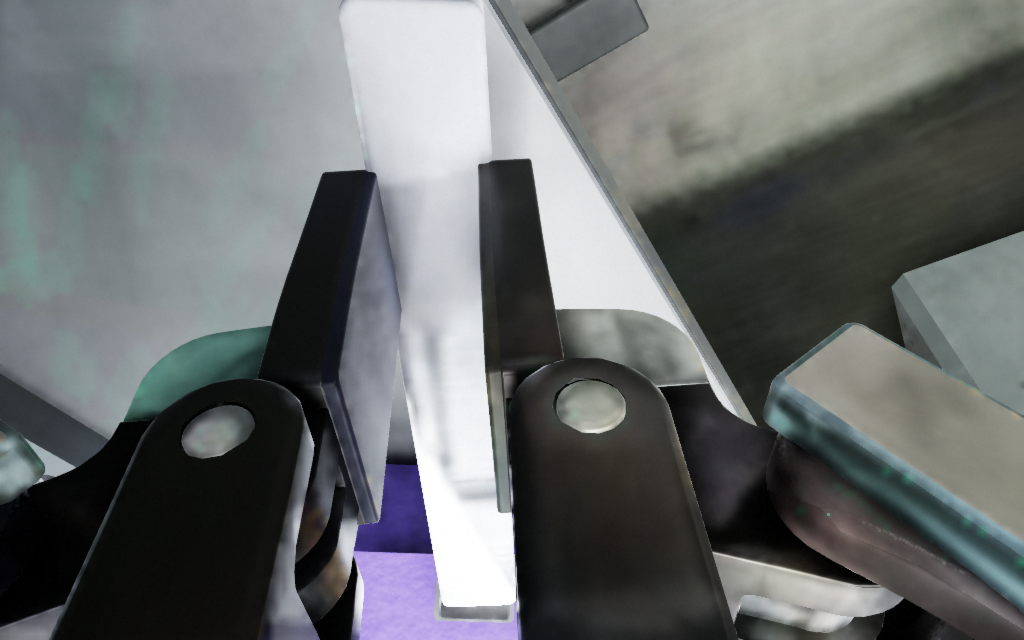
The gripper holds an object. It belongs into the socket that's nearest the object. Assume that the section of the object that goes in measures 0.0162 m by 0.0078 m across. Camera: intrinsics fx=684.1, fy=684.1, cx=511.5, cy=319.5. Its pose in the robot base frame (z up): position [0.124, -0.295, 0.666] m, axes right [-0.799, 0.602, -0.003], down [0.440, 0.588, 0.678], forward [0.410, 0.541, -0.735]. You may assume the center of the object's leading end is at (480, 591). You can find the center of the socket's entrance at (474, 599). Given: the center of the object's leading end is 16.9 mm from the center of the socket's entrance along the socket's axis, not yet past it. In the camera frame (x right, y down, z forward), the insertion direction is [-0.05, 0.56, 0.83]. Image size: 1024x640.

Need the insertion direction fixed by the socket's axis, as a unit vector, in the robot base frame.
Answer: [0.63, 0.74, -0.23]
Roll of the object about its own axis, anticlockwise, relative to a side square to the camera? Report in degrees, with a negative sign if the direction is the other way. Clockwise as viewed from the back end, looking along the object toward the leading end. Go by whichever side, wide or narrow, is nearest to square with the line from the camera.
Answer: -4
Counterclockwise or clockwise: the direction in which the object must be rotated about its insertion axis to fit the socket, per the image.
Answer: clockwise
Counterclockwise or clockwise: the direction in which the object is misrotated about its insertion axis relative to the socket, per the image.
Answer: counterclockwise
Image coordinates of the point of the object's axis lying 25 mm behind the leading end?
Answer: (473, 526)
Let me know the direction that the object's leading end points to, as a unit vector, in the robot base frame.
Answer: [0.58, 0.81, 0.06]
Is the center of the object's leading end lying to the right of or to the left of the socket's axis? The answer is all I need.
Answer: right
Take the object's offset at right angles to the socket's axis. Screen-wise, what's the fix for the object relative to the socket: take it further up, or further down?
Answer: Take it further up on the screen.
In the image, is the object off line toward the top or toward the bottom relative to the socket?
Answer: Toward the bottom
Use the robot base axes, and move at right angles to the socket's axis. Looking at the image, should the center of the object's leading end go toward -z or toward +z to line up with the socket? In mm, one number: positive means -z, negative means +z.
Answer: 1.8
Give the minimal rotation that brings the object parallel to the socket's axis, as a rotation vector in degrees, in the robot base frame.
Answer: [-13, 10, -5]
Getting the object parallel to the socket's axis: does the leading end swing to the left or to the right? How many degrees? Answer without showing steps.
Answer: left, 4°
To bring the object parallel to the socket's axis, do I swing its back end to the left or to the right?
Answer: right
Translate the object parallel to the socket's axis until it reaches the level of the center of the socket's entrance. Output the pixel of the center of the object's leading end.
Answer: (479, 608)
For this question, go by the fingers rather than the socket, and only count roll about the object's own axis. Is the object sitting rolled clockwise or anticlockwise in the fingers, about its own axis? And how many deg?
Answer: anticlockwise, 1°
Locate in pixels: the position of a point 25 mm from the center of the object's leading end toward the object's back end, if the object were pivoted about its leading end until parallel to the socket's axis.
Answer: (482, 561)
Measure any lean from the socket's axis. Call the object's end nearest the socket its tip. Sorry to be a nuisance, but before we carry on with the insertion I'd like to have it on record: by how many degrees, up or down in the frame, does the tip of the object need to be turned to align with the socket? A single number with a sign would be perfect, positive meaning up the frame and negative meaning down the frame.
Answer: +17°
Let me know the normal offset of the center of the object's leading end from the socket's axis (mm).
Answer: 2.2 mm
